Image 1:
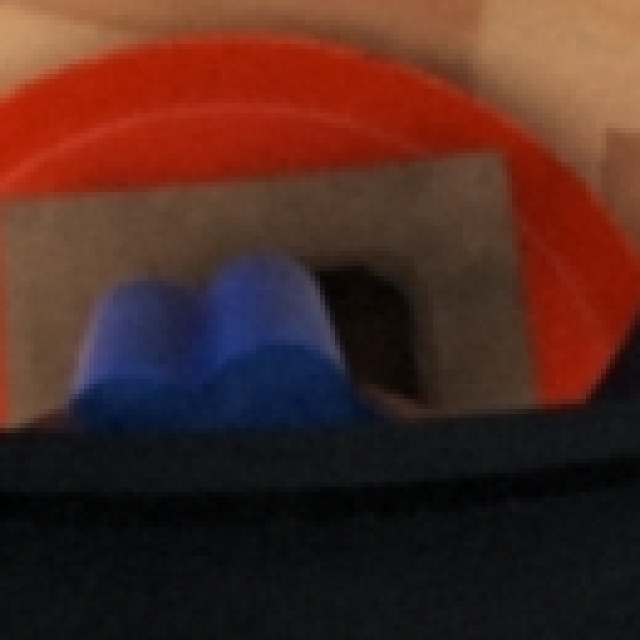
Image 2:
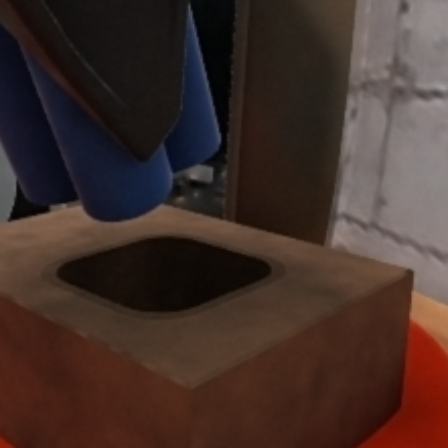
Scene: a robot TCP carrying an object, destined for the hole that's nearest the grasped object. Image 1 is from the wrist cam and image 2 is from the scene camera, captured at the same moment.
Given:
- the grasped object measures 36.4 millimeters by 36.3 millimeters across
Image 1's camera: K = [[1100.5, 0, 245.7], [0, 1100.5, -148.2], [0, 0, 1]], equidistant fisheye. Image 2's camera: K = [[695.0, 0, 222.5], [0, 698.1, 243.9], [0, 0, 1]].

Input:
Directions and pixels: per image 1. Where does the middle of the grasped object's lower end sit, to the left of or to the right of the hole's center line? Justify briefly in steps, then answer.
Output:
Leading end at x=218, y=370, hole at x=316, y=372
Gap along the axis ≈ 19.5 mm
Pushed straight in, it lands at x=229, y=369
Its miss has a component of 86.5 px to the left
Scale that way ≈ 5.79 px/mm
Offset = 86.5 / 5.79 = 14.9 mm
So: left
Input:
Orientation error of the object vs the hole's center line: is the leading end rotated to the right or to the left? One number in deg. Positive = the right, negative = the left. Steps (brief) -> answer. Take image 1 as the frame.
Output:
Leading end at x=218, y=370
20 mm back along its center line: x=220, y=423
If it were straight, that would be at x=204, y=372
The difference has a component of 15.1 px to the right
At about 7.17 px/mm, that's 15.1 / 7.17 = 2.1 mm
Its back end leans asin(2.1 / 20) = 6° that way, so its leading end points to the left
So: -6
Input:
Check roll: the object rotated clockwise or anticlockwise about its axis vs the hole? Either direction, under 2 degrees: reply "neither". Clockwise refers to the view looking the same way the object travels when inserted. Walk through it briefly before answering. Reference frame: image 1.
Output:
Across its leading end, its midline runs from x=106, y=392 to x=332, y=345
Matched to the hole, that would run from x=103, y=379 to x=334, y=358
So it's rolled about 7° anticlockwise
So: anticlockwise
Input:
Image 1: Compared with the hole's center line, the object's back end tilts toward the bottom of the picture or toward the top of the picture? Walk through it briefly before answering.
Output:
Leading end at x=218, y=370
20 mm back along its center line: x=220, y=423
If it were straight, that would be at x=204, y=372
The difference has a component of 51.3 px toward the bottom of the picture
At about 6.91 px/mm, that's 51.3 / 6.91 = 7.4 mm
Its back end leans asin(7.4 / 20) = 22° that way, so its leading end points toward the top of the picture
So: down
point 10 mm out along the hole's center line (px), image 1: x=315, y=373
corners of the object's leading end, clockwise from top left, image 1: x=77, y=288, x=308, y=241, x=354, y=443, x=134, y=487
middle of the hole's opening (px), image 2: x=164, y=269
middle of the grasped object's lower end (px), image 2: x=123, y=165
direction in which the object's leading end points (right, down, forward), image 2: [0.20, 0.78, 0.60]
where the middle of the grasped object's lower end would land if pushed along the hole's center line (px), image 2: x=126, y=251
